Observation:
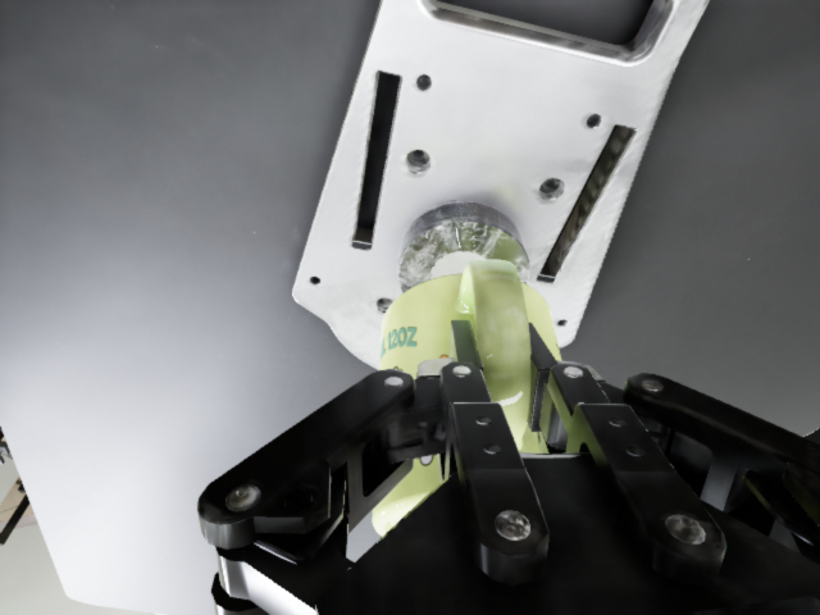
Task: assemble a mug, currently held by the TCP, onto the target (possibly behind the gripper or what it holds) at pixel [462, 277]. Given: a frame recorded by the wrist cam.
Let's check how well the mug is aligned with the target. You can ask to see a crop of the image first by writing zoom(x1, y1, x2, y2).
zoom(380, 190, 630, 440)
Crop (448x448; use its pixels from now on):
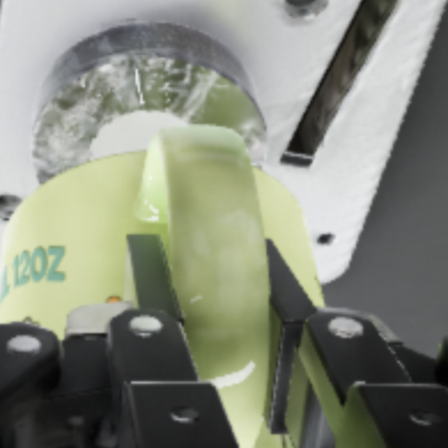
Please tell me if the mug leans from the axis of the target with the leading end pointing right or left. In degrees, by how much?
0°
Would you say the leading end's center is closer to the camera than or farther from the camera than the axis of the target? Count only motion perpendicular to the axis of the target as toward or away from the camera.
farther
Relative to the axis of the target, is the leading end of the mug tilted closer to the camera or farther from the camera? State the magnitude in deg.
closer, 8°
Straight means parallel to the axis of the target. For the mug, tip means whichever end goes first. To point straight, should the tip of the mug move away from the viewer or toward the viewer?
away
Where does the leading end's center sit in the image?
(152, 250)
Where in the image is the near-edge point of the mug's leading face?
(144, 146)
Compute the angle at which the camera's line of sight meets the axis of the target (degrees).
40°
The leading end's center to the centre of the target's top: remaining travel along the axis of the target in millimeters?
31.0 mm
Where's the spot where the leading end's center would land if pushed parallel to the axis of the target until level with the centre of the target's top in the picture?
(147, 178)
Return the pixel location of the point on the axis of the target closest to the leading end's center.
(153, 228)
